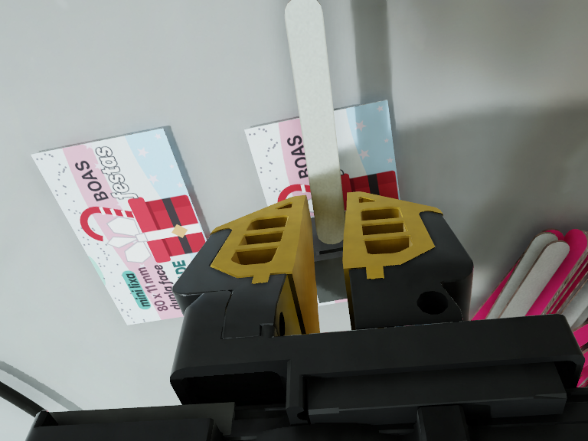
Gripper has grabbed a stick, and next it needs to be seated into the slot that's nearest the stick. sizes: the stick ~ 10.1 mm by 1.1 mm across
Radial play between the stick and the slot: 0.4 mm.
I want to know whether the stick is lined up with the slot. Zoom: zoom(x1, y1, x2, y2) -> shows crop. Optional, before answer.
zoom(250, 150, 400, 300)
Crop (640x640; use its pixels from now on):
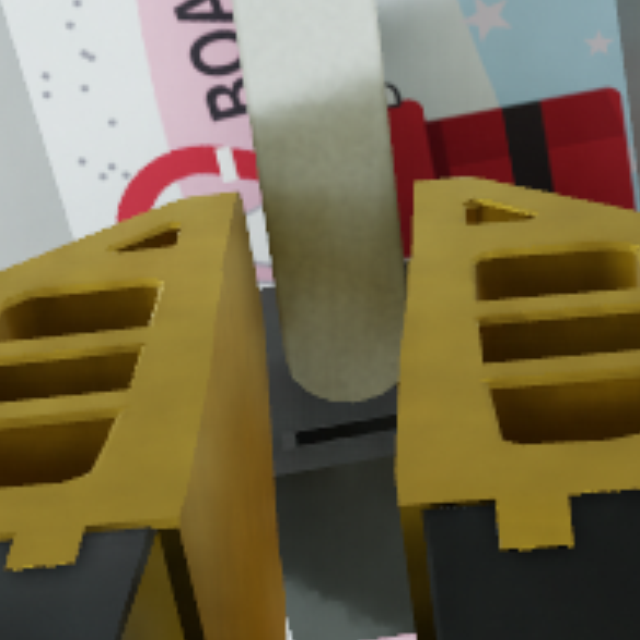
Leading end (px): [355, 398]
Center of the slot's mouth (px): [360, 428]
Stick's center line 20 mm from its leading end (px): [328, 189]
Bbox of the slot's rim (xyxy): [294, 409, 426, 446]
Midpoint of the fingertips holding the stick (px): [340, 262]
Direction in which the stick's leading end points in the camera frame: [0.14, 0.81, 0.57]
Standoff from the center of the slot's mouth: 5.0 mm
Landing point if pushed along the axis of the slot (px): [366, 445]
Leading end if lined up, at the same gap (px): [349, 381]
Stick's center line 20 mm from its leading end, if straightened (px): [308, 195]
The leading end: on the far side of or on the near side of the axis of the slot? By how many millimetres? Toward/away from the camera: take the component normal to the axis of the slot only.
2.3 mm to the near side
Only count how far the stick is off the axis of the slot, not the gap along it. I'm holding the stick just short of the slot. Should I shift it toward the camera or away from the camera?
I should shift it away from the camera.
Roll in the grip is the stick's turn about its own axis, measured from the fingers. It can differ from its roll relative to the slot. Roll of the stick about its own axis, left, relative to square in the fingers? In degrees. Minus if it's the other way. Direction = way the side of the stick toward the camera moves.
-3.4
